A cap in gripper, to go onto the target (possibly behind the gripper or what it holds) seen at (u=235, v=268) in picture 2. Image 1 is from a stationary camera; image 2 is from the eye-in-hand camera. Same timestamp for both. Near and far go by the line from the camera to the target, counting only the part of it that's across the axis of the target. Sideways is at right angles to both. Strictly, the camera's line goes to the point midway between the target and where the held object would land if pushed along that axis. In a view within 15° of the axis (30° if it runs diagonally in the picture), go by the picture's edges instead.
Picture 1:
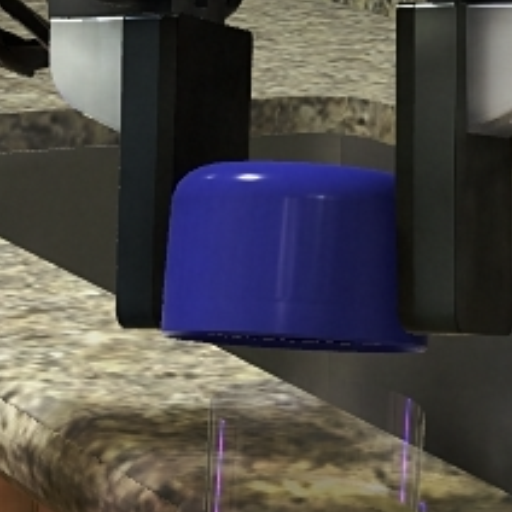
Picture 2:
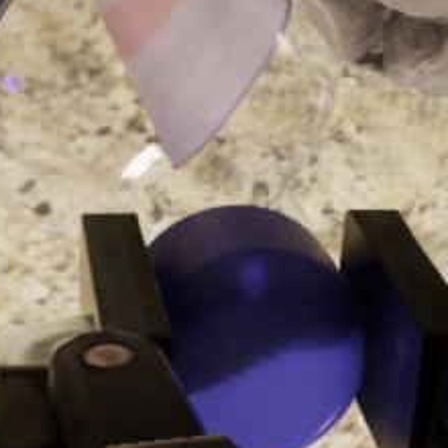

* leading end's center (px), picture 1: (294, 343)
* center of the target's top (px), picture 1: (317, 407)
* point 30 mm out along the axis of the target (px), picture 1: (332, 158)
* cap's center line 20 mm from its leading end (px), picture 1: (304, 174)
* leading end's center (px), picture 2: (230, 309)
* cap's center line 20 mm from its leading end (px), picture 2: (259, 372)
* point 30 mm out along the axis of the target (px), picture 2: (302, 412)
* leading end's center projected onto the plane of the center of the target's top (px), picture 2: (215, 276)
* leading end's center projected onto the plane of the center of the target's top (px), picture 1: (291, 406)
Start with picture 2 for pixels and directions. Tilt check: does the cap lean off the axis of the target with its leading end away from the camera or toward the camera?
away
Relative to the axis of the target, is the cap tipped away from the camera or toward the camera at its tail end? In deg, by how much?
toward, 18°
